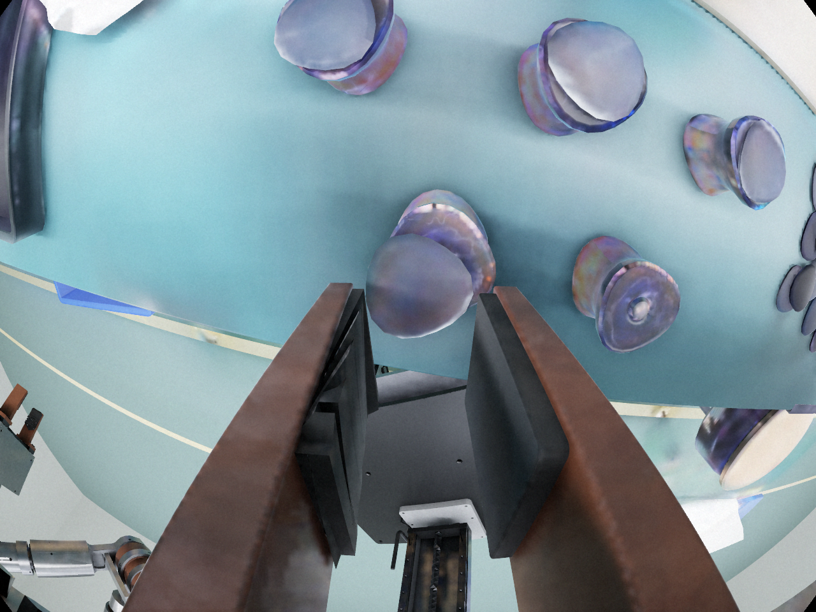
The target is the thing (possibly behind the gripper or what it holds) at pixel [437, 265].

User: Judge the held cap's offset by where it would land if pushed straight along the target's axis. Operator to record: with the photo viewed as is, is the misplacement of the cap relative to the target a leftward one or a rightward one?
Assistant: Leftward

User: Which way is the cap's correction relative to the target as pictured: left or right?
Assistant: Right

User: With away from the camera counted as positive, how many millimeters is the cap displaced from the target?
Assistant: 3.2 mm

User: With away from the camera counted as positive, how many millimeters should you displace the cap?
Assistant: -3.2 mm

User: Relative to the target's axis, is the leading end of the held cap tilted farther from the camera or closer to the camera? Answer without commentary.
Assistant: farther

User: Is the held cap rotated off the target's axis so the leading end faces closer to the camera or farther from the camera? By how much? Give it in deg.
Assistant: 8° farther

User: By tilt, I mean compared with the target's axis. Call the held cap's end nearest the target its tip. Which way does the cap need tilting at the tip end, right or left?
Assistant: Right

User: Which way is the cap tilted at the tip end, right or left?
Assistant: Left
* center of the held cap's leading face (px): (416,287)
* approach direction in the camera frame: [0.11, -0.44, 0.89]
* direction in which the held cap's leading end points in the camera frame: [0.00, -0.33, 0.94]

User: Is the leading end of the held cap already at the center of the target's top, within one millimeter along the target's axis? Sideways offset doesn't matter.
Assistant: no
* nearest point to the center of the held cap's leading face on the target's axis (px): (436,274)
